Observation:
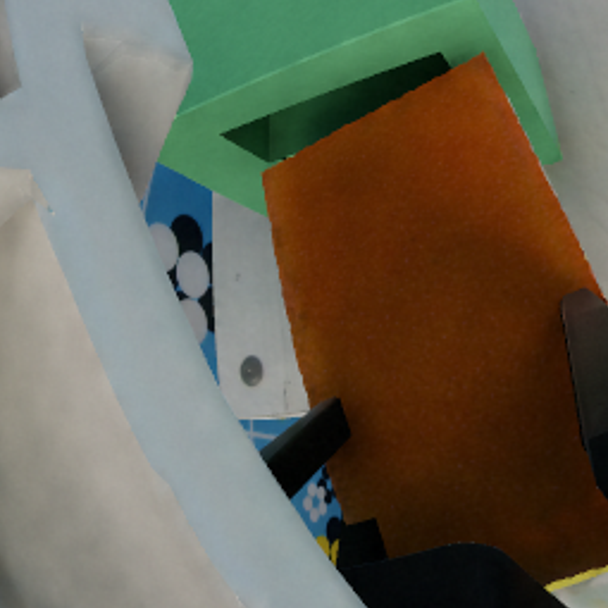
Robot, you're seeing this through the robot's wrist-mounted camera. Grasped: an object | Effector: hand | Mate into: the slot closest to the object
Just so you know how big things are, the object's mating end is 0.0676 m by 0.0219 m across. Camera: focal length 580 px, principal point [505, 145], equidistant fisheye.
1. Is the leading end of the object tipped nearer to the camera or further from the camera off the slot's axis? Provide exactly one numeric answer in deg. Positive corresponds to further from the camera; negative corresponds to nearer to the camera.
6
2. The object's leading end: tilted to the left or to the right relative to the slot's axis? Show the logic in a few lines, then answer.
Leading end at [383, 131]
50 mm back along its center line: [441, 306]
If it were straight, that would be at [404, 319]
The difference has a component of 37.3 px to the right
At about 4.36 px/mm, that's 37.3 / 4.36 = 8.6 mm
Its rear end leans asin(8.6 / 50) = 10° that way, so its leading end points to the left
Final answer: left
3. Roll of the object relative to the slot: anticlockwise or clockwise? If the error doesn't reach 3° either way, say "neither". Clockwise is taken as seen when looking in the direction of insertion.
neither
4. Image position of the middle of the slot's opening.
[340, 114]
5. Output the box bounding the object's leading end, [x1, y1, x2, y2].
[260, 50, 507, 198]
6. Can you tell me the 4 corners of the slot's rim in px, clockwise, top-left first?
[219, 134], [439, 50], [471, 94], [267, 164]
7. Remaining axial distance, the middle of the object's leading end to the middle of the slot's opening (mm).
7.2 mm
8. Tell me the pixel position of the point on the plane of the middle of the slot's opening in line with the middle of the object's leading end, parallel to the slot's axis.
[381, 108]
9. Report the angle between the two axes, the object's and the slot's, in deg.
12°
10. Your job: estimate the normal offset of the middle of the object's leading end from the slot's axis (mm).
11.3 mm
